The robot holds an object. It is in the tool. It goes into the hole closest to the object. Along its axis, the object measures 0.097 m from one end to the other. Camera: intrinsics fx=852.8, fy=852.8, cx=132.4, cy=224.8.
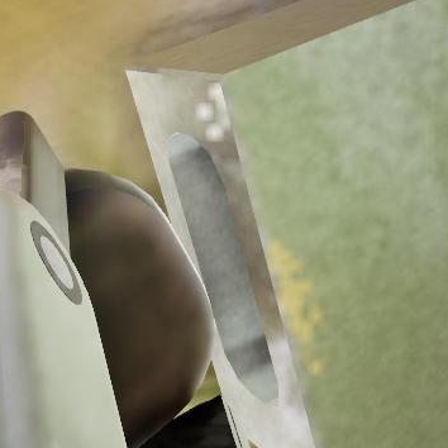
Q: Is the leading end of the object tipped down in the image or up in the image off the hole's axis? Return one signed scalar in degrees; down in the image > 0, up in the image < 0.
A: -13

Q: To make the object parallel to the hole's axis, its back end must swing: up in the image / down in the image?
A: Up

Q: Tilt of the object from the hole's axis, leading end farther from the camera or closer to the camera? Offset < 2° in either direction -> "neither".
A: Closer

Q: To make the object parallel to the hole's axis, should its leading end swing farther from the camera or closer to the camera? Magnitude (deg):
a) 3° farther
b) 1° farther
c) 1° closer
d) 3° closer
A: a

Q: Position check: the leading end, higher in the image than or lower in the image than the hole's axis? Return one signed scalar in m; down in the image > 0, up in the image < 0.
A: -0.0061

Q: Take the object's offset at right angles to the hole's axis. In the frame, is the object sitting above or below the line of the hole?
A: Above
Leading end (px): x=177, y=242
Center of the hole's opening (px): x=223, y=274
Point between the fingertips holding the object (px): x=76, y=314
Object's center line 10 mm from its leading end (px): x=116, y=290
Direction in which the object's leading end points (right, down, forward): [0.78, -0.58, 0.25]
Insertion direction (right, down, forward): [0.88, -0.38, 0.28]
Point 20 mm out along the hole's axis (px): x=82, y=340
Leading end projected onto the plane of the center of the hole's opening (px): x=202, y=231
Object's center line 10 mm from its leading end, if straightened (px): x=107, y=274
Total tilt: 13°
